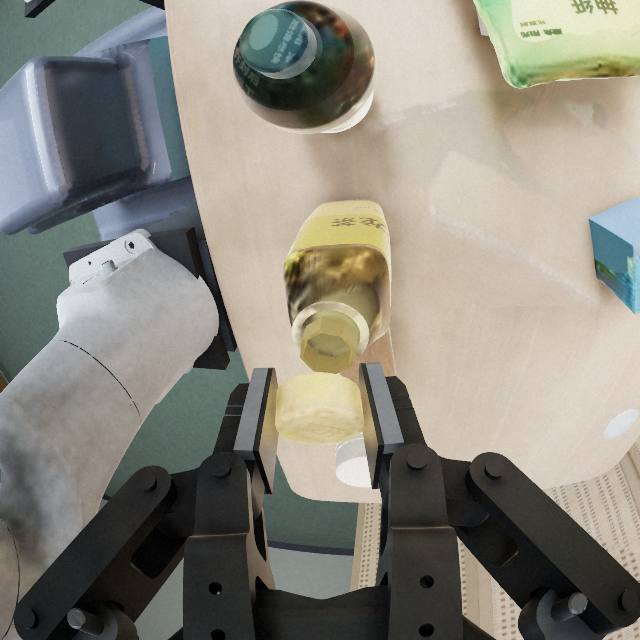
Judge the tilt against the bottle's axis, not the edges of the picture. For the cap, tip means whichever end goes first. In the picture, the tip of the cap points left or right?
left
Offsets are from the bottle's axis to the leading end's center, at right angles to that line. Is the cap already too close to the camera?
Yes
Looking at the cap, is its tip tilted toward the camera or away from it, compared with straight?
toward
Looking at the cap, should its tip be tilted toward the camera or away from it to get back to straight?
away
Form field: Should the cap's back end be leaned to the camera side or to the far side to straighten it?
The back end should be leaned 10.5° to the camera side.
